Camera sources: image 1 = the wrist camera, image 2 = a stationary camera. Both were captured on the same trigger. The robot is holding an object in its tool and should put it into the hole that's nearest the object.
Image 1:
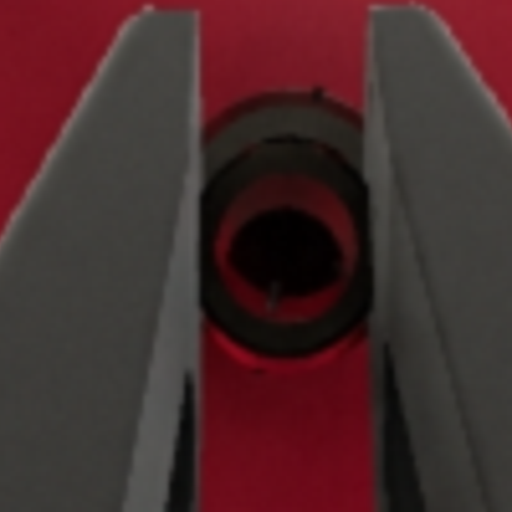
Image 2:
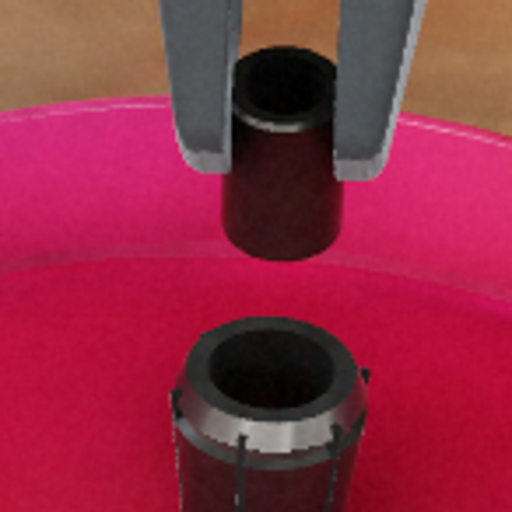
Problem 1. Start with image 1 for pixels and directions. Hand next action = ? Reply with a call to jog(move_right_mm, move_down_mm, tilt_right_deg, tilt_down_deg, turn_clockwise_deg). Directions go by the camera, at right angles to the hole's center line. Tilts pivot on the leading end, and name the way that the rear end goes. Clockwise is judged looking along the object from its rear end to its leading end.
jog(0.1, -1.7, -1, 8, 0)
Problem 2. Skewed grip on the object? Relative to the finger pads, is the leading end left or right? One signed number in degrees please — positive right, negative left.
0
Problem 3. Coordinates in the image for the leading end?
(284, 273)
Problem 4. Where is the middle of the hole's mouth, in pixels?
(289, 227)
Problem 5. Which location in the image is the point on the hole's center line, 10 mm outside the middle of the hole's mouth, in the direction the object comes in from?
(288, 235)
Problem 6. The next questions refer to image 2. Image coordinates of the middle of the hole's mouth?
(271, 369)
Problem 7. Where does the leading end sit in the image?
(281, 222)
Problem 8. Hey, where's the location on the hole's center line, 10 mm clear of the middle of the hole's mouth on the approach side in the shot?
(276, 270)
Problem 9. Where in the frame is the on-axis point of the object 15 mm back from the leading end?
(285, 85)
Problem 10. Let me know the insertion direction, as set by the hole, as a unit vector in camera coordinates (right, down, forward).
[-0.01, 0.79, 0.62]
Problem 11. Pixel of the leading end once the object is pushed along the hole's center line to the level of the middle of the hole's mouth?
(274, 355)
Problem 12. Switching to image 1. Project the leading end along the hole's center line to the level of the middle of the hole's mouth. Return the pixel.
(287, 258)
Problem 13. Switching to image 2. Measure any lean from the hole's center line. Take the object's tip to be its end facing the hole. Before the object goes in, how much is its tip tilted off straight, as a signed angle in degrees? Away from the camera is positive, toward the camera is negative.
+8°
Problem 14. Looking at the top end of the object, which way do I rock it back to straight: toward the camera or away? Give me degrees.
Away from the camera, 8°
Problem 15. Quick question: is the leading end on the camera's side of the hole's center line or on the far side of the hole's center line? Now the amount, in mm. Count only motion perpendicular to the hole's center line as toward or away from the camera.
far side, 2 mm
